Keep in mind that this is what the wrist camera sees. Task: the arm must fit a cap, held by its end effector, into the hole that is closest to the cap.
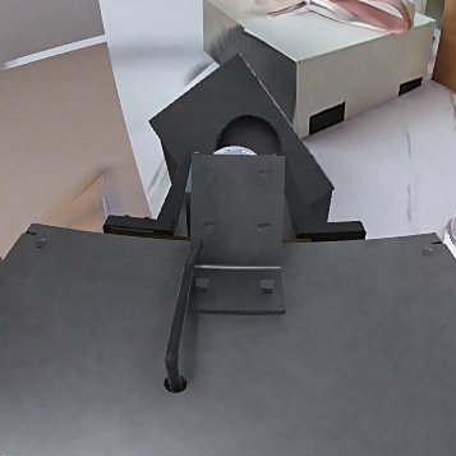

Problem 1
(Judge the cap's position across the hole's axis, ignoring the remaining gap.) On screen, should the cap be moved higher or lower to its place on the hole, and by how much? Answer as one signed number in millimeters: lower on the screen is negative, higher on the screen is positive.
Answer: +16 mm

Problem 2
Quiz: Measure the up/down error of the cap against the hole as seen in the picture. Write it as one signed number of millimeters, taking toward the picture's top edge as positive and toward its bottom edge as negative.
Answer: -16 mm

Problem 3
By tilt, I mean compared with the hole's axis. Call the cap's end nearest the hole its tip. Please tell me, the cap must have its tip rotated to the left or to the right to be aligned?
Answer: To the right.

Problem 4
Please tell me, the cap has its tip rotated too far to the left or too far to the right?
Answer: Too far to the left.

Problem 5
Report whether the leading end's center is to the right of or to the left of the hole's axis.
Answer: left

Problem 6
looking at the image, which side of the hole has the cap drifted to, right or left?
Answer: left
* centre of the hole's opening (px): (247, 148)
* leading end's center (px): (234, 179)
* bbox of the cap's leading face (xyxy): [201, 146, 267, 210]
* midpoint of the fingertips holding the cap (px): (234, 175)

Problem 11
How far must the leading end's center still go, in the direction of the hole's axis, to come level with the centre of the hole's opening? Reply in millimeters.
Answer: Hard to tell when looking along the axis: probably 13 to 36 mm. A look from the side would help.
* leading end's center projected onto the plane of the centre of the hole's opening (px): (239, 173)
